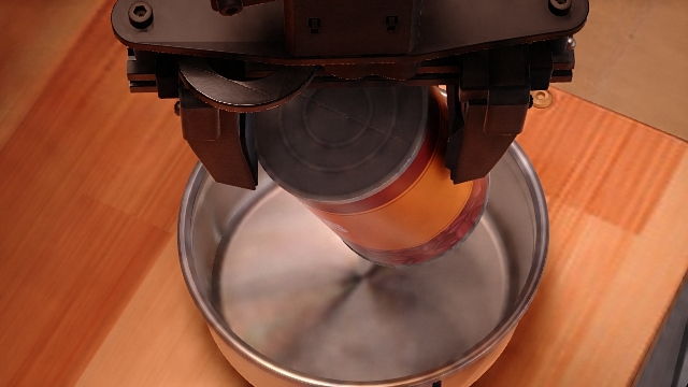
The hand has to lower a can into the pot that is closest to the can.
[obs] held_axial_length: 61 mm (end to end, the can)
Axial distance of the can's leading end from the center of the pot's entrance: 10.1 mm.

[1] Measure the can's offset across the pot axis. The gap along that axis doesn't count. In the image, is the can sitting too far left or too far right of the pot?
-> Right
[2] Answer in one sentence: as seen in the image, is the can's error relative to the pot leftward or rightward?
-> Its error is rightward.
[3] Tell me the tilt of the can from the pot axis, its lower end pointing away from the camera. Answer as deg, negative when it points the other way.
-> +15
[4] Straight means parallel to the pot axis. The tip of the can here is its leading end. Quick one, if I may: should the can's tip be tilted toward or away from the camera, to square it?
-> Toward
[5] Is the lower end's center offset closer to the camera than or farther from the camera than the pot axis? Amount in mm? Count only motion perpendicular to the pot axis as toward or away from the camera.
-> Farther, 5.5 mm
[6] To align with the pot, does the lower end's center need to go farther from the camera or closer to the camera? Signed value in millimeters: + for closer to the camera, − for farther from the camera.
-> +5.5
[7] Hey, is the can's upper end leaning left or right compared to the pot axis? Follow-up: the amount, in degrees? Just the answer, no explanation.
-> Left, 17 deg
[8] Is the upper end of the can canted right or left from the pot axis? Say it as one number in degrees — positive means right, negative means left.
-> -17
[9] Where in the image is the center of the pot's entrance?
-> (362, 224)
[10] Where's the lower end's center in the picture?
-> (408, 186)
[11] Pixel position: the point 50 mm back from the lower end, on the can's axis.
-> (351, 126)
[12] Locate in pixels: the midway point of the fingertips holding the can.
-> (351, 135)
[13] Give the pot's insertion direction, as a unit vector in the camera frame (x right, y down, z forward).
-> [0.01, 0.54, 0.84]
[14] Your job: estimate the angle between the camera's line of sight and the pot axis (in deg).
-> 32 deg
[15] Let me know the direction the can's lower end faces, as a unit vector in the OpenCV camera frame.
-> [0.30, 0.29, 0.91]
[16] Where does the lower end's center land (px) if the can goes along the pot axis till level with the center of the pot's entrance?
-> (407, 207)
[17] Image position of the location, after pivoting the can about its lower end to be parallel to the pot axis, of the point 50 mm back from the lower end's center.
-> (411, 74)
